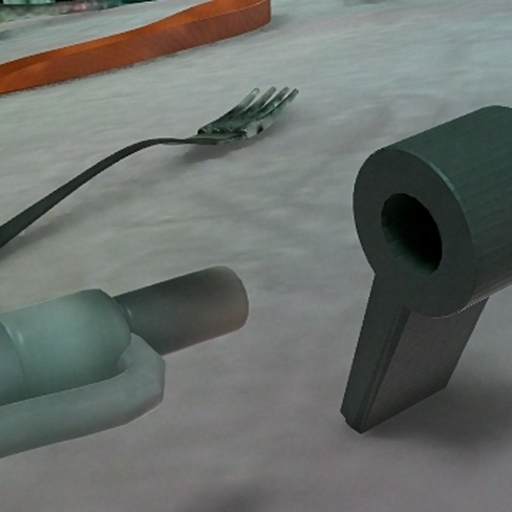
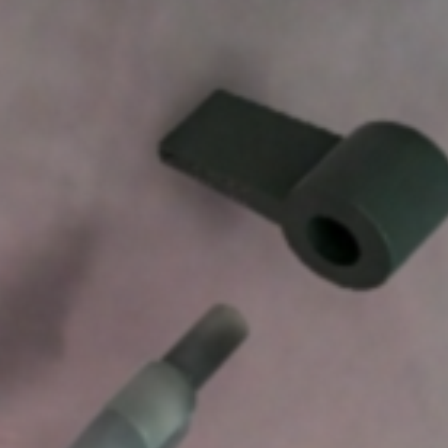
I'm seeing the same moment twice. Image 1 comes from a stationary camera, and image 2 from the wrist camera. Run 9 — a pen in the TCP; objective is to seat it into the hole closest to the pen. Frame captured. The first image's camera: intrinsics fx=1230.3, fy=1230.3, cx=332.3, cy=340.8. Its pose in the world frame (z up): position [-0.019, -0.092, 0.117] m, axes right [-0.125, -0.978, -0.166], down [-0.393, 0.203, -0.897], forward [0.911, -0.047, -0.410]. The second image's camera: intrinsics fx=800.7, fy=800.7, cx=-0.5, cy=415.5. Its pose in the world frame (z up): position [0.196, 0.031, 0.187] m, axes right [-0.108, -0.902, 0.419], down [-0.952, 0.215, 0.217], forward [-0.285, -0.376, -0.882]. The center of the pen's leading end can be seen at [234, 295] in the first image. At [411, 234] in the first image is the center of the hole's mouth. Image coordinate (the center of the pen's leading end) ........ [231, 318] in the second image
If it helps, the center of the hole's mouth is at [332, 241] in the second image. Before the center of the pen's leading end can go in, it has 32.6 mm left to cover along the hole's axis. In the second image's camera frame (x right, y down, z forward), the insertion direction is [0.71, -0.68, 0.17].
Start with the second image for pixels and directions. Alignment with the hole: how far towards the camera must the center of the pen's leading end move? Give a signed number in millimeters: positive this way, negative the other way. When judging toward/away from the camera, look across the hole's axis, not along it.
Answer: -3.5
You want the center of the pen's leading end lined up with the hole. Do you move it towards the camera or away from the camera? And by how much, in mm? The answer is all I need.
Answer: Away, 3.5 mm
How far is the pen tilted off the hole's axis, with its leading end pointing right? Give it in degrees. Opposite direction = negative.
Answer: -3
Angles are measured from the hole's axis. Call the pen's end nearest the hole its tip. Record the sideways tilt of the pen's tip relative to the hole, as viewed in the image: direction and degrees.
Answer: Left, 3°
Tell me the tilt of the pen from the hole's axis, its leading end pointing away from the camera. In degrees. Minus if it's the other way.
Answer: 4
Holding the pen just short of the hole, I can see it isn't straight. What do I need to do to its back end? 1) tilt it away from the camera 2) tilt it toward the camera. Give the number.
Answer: 1
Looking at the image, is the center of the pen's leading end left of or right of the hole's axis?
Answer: Left
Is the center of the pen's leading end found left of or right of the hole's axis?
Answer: Left
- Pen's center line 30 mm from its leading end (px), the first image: [61, 355]
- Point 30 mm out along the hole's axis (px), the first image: [267, 300]
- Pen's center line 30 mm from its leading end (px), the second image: [147, 413]
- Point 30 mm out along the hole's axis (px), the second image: [247, 327]
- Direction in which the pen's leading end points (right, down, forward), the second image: [0.67, -0.70, 0.24]
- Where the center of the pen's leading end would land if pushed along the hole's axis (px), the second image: [325, 223]
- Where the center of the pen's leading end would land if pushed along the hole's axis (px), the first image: [389, 226]
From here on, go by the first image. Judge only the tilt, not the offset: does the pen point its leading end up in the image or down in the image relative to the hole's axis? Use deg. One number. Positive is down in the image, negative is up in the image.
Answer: 4
